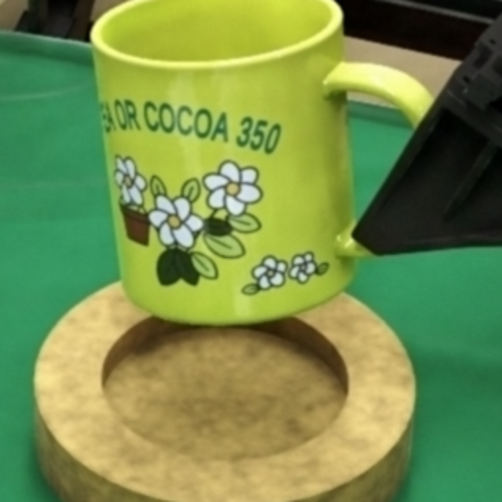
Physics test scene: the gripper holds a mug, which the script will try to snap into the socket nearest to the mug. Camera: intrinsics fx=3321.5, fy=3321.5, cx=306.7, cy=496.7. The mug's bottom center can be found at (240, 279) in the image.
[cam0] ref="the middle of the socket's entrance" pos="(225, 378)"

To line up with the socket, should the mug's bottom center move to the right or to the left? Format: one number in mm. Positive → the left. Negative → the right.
4.2
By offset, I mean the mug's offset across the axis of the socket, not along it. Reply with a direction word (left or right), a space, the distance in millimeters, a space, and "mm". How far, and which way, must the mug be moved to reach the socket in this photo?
left 4.2 mm
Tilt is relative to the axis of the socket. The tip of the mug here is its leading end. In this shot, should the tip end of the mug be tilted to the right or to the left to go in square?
It should be tilted to the left.
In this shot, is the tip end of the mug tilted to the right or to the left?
It's tilted to the right.
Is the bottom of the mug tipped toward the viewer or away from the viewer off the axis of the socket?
toward
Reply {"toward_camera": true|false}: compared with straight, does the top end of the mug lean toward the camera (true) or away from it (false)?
{"toward_camera": false}
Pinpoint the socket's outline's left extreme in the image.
(101, 374)
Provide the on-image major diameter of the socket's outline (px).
248 px
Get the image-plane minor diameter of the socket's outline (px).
158 px
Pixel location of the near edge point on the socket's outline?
(222, 460)
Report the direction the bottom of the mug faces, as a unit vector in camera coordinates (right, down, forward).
[0.08, 0.89, 0.46]
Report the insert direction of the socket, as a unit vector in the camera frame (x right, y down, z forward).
[-0.04, 0.74, 0.67]
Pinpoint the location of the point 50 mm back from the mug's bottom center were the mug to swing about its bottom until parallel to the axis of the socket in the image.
(245, 164)
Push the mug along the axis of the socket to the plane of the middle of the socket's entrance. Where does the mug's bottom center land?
(236, 381)
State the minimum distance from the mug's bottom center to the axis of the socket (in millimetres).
4.4 mm
